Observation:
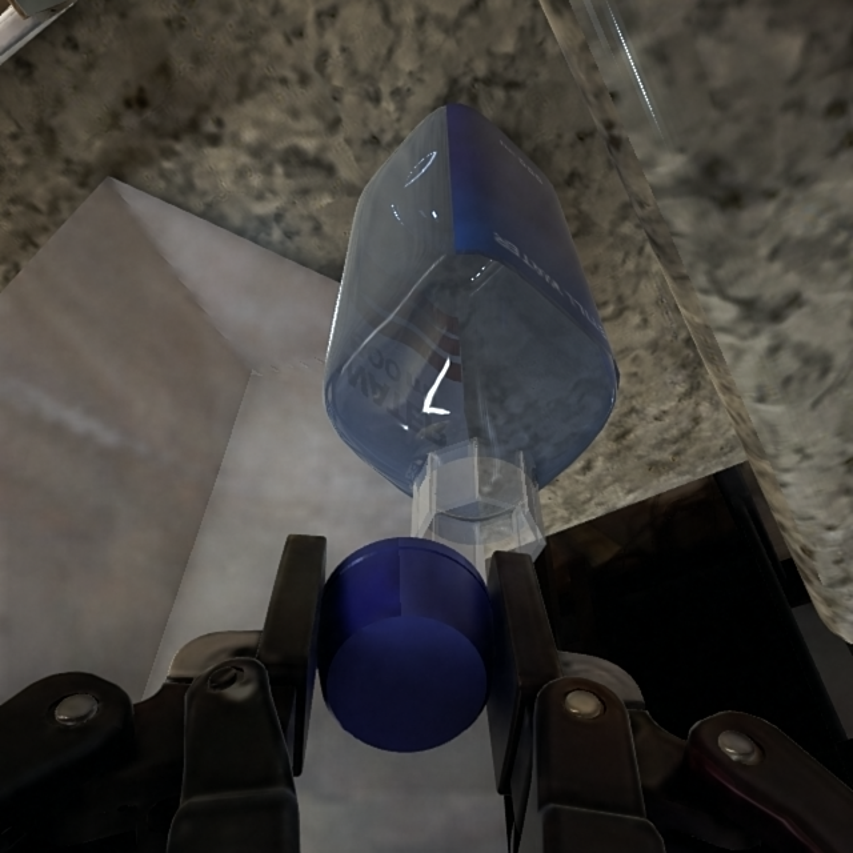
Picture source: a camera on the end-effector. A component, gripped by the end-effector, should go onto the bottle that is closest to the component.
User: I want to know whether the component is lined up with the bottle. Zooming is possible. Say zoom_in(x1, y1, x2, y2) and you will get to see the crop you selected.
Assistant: zoom_in(160, 333, 680, 853)
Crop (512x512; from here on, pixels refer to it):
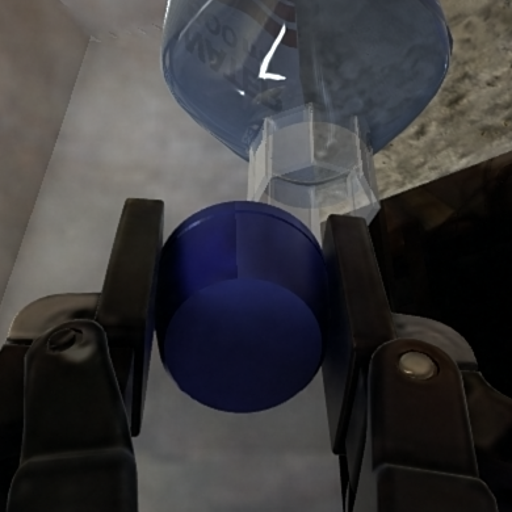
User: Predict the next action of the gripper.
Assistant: Swing the component's back end 3 degrees left and 21 degrees to the far side, pivoting on its leading end. Shift the component 13.8 mm right and 2.9 mm to the near side. Then guide it straight on.
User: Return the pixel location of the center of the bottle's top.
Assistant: (313,208)
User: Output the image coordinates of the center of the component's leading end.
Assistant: (241,275)
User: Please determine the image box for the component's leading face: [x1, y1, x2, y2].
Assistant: [155, 198, 325, 348]
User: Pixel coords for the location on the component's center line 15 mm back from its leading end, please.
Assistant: (242,323)
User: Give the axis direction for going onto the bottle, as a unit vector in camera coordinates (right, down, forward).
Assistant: [0.02, -0.62, 0.79]
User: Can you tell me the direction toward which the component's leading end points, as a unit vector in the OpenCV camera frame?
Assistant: [-0.04, -0.30, 0.95]
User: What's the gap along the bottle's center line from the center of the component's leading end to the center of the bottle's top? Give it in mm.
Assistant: 14.5 mm
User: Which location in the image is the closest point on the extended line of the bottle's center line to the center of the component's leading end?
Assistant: (316,266)
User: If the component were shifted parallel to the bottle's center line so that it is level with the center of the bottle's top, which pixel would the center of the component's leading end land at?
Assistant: (244,217)
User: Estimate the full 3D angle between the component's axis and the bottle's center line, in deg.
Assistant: 21
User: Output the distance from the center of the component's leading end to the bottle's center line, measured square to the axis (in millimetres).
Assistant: 14.1
